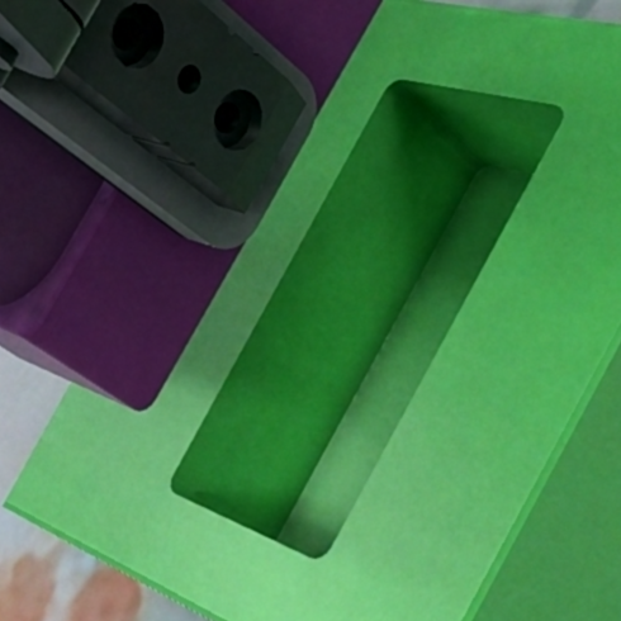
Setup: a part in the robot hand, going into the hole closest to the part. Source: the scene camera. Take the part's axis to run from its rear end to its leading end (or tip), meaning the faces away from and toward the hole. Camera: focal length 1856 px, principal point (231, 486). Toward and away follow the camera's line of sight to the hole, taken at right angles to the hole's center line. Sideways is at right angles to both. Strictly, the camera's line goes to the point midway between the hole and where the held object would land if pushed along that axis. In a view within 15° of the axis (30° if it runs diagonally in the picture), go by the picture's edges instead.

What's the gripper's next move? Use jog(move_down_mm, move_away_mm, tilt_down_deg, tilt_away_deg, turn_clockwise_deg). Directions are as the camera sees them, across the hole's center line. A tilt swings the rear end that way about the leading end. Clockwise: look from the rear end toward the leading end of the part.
jog(1.5, -12.2, 0, -1, -1)
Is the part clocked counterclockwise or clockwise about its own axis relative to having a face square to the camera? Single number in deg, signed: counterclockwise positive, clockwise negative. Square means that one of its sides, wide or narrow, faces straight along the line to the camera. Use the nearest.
14
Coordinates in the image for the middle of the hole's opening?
(359, 306)
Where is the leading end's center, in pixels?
(201, 165)
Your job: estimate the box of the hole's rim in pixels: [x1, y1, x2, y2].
[165, 77, 569, 563]
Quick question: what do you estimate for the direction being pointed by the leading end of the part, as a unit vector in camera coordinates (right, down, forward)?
[0.64, 0.41, 0.65]
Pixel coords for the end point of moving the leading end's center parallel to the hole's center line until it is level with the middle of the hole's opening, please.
(318, 259)
